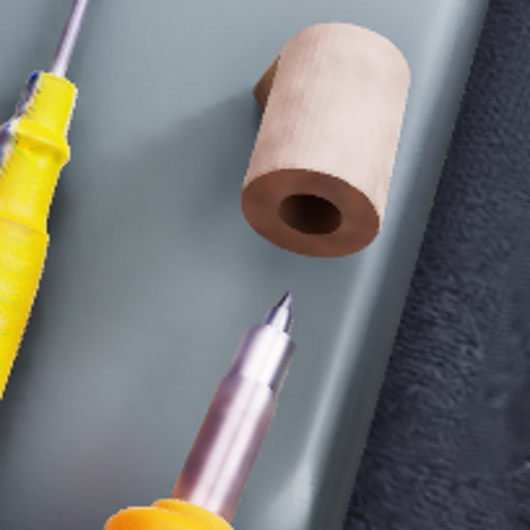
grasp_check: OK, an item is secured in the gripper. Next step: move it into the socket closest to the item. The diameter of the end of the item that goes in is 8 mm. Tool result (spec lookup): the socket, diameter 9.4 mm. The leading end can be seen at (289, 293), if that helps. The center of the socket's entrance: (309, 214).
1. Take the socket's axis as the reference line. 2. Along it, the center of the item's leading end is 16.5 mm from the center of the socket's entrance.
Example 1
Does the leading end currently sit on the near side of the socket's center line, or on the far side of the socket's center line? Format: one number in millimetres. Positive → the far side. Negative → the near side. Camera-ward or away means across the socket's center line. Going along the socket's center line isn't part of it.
-3.5
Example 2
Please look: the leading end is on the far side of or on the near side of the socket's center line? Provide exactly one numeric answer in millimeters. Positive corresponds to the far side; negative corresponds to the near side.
-3.5
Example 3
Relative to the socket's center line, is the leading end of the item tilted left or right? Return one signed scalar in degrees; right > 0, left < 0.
7
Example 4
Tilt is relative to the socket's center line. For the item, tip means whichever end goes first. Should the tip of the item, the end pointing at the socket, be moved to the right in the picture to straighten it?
No
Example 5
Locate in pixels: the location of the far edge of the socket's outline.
(305, 233)
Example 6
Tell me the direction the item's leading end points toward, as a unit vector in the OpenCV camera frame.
[0.33, -0.72, 0.60]
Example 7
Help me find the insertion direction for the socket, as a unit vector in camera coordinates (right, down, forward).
[0.21, -0.75, 0.62]
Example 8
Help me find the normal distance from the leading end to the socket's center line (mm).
3.5 mm
